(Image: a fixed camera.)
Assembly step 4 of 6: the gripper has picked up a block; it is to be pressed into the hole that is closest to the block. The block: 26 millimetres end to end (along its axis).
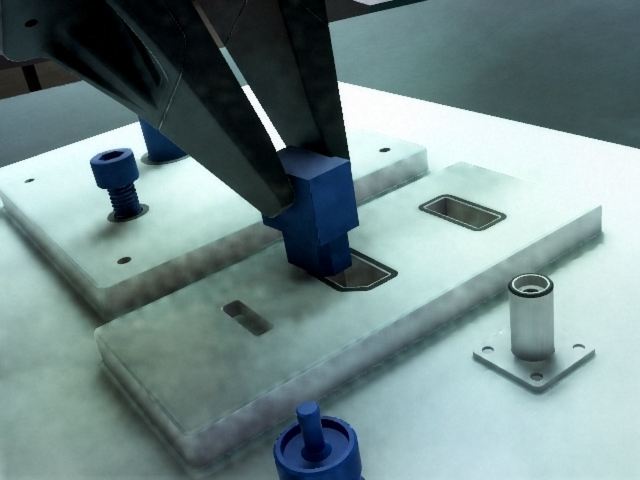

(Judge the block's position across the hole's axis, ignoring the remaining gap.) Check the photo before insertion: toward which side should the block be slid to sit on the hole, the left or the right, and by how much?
The right, 6.7 mm
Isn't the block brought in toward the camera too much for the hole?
No
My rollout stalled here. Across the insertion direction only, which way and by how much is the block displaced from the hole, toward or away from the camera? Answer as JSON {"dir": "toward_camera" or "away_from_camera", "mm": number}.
{"dir": "away_from_camera", "mm": 5.3}
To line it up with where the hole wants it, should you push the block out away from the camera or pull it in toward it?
Pull in
